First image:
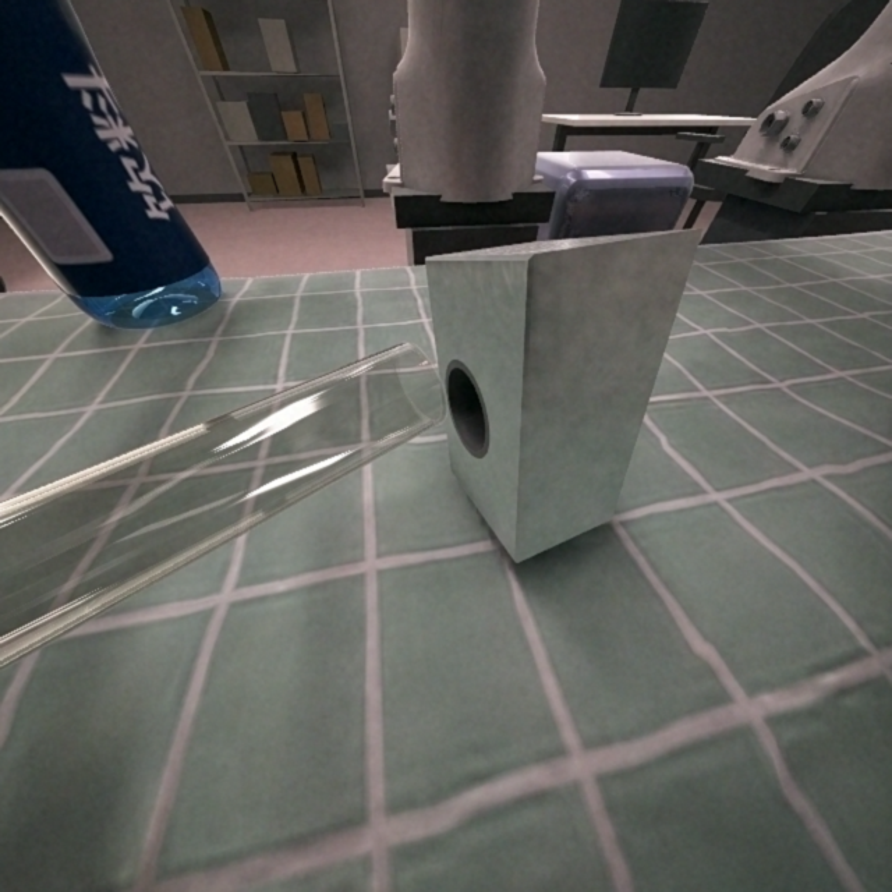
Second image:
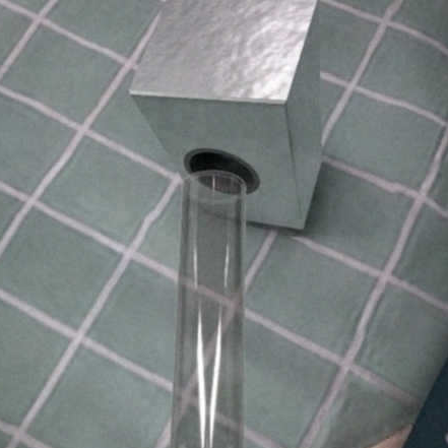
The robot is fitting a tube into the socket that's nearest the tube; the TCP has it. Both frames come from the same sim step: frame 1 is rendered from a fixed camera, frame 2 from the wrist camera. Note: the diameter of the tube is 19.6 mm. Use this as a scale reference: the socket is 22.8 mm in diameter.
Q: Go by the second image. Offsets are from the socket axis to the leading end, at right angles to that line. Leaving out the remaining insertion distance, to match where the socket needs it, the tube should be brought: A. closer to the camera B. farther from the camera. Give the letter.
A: B

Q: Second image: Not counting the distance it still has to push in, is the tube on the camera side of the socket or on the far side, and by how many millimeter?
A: On the camera side, 12.8 mm.

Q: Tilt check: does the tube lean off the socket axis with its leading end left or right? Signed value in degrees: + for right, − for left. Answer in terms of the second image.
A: -15.6

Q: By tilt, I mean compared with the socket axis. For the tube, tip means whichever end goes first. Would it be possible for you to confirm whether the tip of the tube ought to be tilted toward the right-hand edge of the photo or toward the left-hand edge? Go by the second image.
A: It ought to be tilted toward the right-hand edge.
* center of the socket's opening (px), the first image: [464, 410]
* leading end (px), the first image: [421, 384]
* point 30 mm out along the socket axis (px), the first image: [352, 443]
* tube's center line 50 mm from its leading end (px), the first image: [153, 513]
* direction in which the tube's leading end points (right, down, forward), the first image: [0.78, -0.48, 0.41]
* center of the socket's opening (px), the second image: [221, 173]
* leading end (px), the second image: [213, 186]
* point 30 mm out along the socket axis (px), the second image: [194, 254]
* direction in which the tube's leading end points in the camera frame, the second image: [0.02, -0.97, 0.22]
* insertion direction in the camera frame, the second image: [0.29, -0.93, 0.22]
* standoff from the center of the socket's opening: 11.8 mm
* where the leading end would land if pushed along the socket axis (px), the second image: [225, 152]
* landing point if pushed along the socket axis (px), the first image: [469, 372]
